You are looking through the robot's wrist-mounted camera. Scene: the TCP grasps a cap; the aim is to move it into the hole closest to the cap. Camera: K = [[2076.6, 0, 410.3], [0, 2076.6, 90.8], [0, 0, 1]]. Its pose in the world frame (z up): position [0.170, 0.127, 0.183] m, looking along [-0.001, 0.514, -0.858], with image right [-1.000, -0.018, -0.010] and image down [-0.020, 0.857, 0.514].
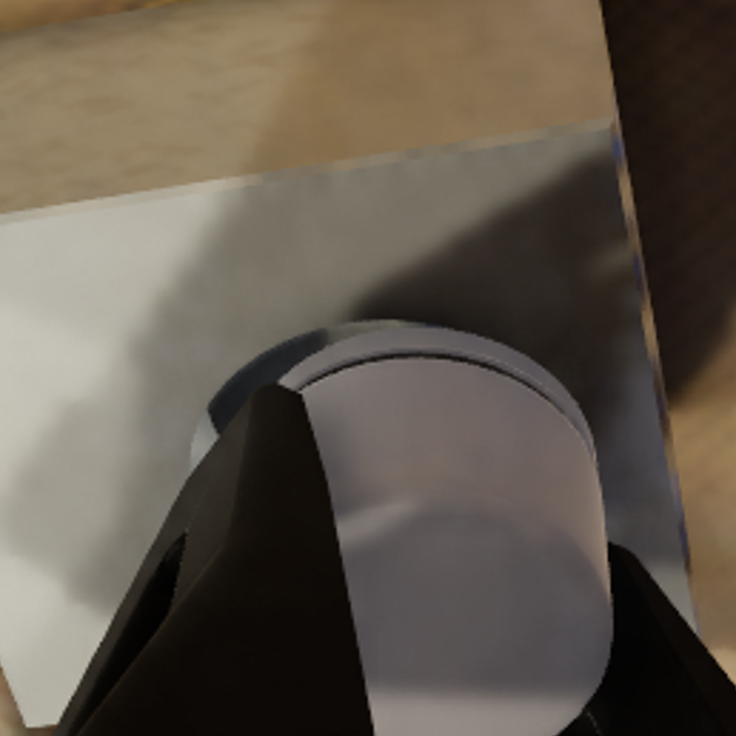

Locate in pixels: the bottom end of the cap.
(419, 467)

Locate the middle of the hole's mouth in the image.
(387, 479)

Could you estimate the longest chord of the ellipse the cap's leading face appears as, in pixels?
351 px

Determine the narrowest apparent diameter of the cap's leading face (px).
270 px

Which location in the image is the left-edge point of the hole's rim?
(189, 475)

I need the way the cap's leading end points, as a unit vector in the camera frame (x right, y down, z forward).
[0.02, -0.51, 0.86]

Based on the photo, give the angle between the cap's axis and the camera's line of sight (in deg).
41°

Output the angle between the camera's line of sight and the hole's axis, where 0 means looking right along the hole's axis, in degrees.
42°

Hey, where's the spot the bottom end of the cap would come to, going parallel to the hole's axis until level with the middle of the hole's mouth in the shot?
(419, 448)

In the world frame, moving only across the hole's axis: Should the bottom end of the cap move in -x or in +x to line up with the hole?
+x

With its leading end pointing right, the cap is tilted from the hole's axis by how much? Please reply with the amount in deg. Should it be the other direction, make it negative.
0

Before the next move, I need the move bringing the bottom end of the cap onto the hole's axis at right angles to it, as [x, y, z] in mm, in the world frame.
[2.8, 3.7, 0.0]

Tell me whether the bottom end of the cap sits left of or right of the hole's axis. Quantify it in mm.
Right, 3 mm

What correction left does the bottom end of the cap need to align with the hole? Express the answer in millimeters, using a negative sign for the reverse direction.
3

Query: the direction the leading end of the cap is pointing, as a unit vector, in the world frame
[-0.01, 0.01, -1.00]

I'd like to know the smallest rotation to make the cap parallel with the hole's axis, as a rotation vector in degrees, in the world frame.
[-1, 0, 0]

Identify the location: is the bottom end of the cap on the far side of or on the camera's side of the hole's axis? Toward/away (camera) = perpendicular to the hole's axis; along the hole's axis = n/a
Camera's side

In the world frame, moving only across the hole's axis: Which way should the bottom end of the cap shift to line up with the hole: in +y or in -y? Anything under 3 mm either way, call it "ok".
+y

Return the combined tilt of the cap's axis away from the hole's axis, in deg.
1°
